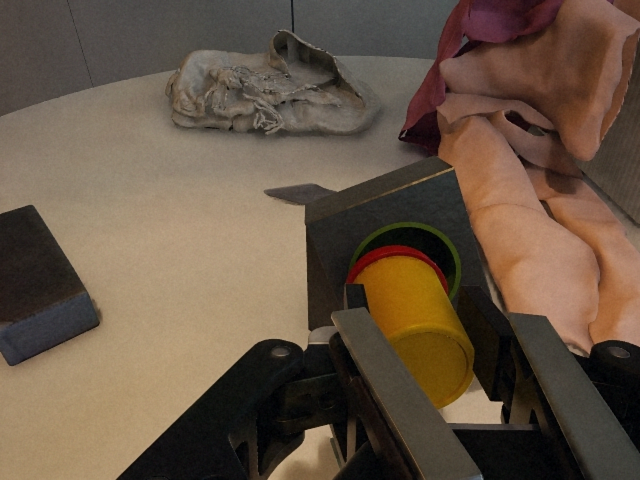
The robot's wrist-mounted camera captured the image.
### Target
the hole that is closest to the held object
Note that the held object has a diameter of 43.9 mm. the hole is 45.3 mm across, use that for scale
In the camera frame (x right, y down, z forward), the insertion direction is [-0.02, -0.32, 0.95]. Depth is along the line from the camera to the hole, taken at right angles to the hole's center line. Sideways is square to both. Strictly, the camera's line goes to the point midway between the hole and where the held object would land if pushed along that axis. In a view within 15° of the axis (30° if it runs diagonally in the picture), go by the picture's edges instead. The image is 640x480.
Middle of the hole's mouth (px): (404, 276)
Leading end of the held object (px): (392, 288)
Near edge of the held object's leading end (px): (374, 248)
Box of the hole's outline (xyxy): [353, 227, 455, 322]
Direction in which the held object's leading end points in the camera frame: [-0.03, -0.38, 0.92]
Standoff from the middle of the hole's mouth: 2 mm
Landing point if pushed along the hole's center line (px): (391, 286)
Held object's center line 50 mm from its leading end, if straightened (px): (416, 350)
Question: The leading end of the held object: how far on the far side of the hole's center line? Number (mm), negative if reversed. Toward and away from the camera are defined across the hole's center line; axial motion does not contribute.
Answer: 2
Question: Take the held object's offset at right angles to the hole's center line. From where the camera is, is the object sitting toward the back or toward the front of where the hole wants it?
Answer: back
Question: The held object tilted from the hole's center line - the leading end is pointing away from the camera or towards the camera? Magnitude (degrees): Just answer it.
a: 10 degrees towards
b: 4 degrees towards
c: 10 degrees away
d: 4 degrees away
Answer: b
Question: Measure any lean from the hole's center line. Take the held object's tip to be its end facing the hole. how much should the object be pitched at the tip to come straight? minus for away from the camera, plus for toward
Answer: -4°
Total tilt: 4 degrees
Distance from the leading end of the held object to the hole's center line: 7 mm
